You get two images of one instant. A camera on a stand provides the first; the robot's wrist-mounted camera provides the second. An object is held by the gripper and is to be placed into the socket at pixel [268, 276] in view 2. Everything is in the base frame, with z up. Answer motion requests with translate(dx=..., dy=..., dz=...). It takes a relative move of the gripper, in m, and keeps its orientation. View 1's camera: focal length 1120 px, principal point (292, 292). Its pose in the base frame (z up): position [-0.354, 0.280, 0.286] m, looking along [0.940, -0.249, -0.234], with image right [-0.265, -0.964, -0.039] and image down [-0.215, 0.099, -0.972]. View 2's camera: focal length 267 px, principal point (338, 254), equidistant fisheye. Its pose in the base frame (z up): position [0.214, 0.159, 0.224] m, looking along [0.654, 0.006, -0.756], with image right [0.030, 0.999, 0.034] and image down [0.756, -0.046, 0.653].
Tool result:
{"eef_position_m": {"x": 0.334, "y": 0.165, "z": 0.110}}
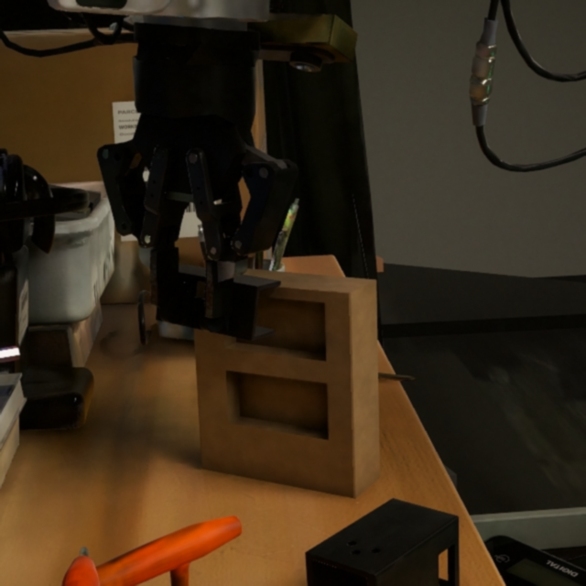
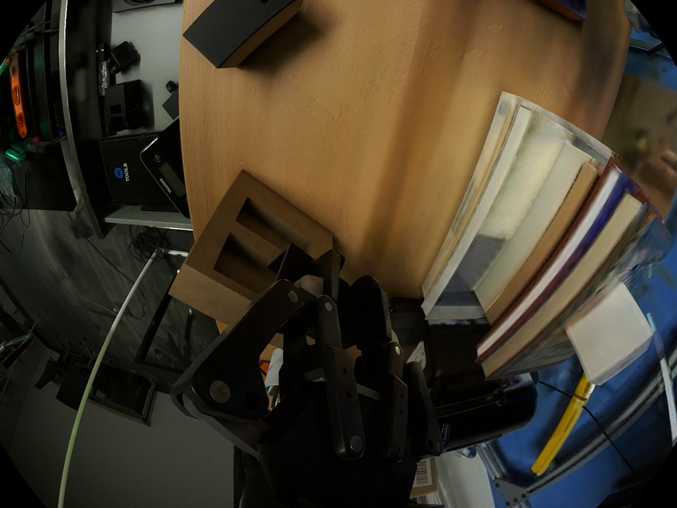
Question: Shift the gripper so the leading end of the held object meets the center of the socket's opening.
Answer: translate(dx=-0.018, dy=-0.025, dz=-0.018)
